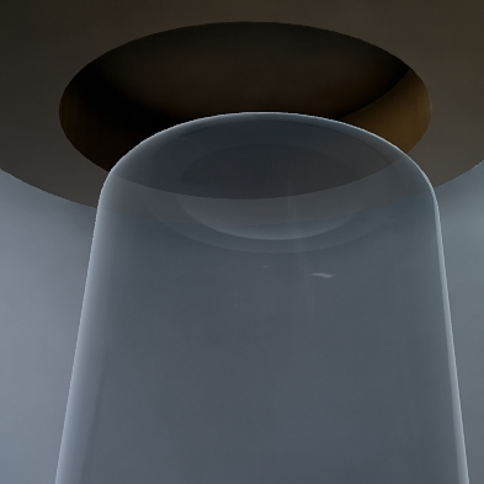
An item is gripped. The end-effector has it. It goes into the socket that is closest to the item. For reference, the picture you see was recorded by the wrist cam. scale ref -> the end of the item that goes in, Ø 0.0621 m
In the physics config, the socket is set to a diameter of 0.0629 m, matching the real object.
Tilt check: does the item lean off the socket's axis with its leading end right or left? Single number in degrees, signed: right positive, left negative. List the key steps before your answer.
Leading end at [271, 198]
30 mm back along its center line: [268, 349]
If it were straight, that would be at [277, 354]
The difference has a component of 9.5 px left
At about 5.73 px/mm, that's 9.5 / 5.73 = 1.7 mm
Its rear end leans asin(1.7 / 30) = 3° that way, so its leading end points right
Answer: 3
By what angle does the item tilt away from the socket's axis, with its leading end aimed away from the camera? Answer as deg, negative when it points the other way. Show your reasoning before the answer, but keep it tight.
If it were straight, the item would be seen about 68° from end-on
It's seen about 60° from end-on
Its rear end leans 68 - 60 = 8° closer to the camera, so its leading end points farther from the camera
Answer: 8
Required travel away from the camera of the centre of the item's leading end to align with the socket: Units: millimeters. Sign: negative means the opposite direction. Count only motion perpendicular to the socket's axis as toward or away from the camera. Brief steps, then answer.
Leading end at [271, 198], socket at [250, 132]
Gap along the axis ≈ 7.1 mm
Pushed straight in, it lands at [269, 163]
Its miss has a component of 31.8 px farther from the camera
Scale that way ≈ 2.38 px/mm
Offset = 31.8 / 2.38 = 13.4 mm
Answer: -13.4
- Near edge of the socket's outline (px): [243, 21]
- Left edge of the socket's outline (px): [66, 137]
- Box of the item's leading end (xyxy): [115, 104, 422, 260]
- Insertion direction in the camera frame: [-0.06, -0.95, 0.30]
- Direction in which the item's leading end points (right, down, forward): [-0.01, -0.90, 0.44]
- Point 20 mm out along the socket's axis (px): [254, 240]
